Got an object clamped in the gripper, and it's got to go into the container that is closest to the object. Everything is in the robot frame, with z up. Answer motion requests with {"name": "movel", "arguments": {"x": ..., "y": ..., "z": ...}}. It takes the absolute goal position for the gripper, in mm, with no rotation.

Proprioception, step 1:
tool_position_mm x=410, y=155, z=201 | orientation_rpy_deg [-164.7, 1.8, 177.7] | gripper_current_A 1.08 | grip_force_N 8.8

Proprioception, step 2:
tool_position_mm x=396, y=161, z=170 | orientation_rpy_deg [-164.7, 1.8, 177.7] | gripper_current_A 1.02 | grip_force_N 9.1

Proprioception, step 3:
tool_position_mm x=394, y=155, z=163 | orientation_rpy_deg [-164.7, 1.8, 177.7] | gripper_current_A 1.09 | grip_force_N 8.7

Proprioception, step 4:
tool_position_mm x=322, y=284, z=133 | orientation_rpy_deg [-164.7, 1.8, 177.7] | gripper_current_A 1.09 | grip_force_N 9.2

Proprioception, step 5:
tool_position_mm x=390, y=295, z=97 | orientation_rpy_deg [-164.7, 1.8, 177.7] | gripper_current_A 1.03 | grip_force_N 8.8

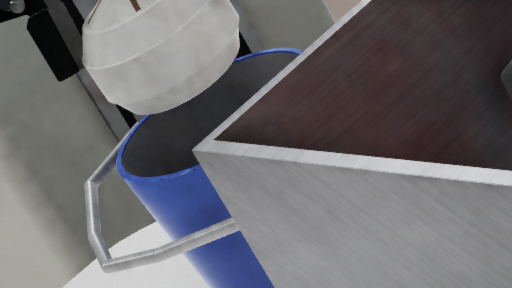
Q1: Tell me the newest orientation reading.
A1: [-164.7, 1.8, 177.7]

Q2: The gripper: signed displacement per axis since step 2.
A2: x=-6, y=134, z=-73

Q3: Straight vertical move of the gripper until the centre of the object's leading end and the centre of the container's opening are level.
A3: {"name": "movel", "arguments": {"x": 390, "y": 295, "z": 83}}

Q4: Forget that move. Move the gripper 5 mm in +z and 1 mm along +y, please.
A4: {"name": "movel", "arguments": {"x": 390, "y": 296, "z": 102}}
